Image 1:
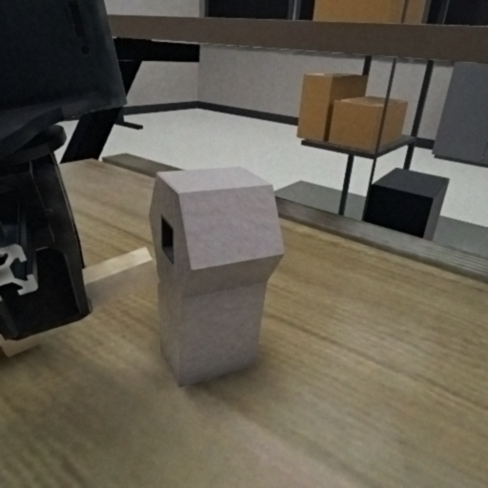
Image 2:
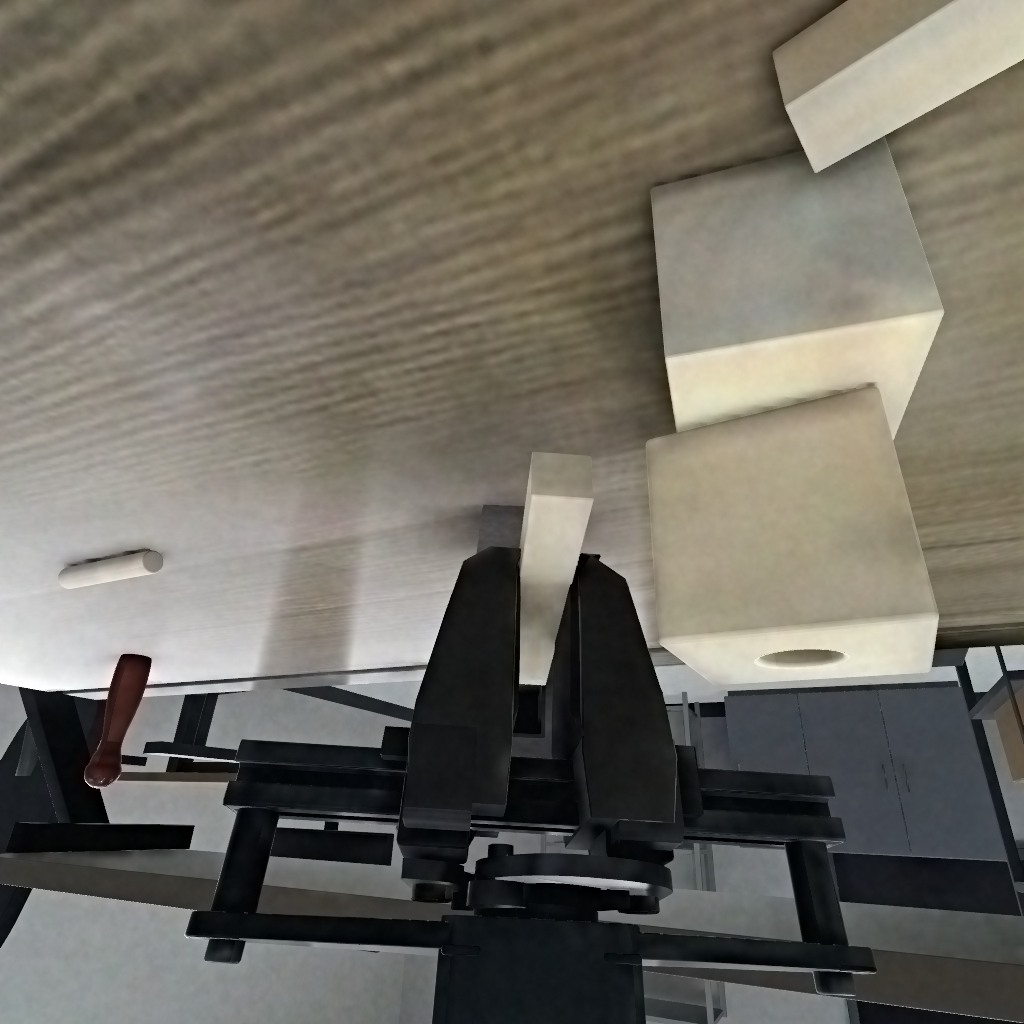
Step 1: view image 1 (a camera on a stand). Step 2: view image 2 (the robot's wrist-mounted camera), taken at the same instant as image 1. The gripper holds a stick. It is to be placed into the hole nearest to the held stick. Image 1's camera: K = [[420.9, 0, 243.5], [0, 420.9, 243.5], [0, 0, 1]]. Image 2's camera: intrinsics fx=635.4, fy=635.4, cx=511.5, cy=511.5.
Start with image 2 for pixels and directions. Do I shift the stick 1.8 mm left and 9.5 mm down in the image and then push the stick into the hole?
No. Tilt the stick's rear end 3° left and 14° down in the image, pivoting on its leading end. Then make that move, and push it straight in.
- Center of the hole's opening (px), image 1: (167, 239)
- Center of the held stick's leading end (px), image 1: (153, 264)
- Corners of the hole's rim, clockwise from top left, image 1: (161, 217), (172, 229), (172, 262), (162, 247)
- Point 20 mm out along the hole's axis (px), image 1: (106, 247)
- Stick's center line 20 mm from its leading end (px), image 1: (95, 285)
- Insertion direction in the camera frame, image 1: [0.89, -0.14, 0.44]
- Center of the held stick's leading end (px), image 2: (525, 665)
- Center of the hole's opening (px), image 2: (518, 708)
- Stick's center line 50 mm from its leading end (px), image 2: (548, 543)
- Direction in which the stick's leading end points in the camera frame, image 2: [-0.07, 0.64, 0.77]
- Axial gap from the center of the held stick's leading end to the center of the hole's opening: 4.8 mm
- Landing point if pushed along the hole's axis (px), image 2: (524, 669)
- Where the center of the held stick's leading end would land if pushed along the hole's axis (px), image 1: (166, 262)
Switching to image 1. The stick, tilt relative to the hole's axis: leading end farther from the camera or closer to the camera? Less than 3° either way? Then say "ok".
Closer
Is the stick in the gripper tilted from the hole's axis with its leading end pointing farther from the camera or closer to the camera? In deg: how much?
Closer, 9°
